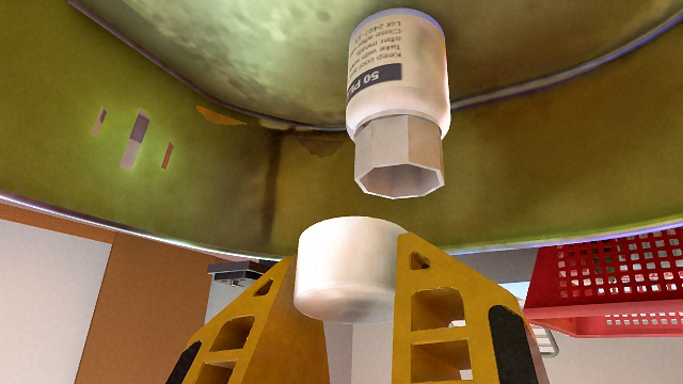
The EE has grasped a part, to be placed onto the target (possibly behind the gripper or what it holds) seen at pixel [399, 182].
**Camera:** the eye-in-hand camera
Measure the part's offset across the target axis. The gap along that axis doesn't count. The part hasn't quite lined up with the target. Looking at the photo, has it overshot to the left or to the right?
It has overshot to the left.
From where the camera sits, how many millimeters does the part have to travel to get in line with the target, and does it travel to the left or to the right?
14 mm, to the right
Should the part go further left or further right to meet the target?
right
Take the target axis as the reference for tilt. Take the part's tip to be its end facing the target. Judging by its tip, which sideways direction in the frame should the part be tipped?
Right
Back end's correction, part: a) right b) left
b
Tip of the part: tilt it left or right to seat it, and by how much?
Right by 1.9°
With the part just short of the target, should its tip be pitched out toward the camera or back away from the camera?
Out toward the camera
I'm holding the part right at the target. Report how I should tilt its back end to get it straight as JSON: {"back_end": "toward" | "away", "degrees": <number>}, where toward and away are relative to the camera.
{"back_end": "away", "degrees": 10.4}
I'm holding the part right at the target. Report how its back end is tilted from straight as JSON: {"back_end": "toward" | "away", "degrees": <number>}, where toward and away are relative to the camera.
{"back_end": "toward", "degrees": 10.4}
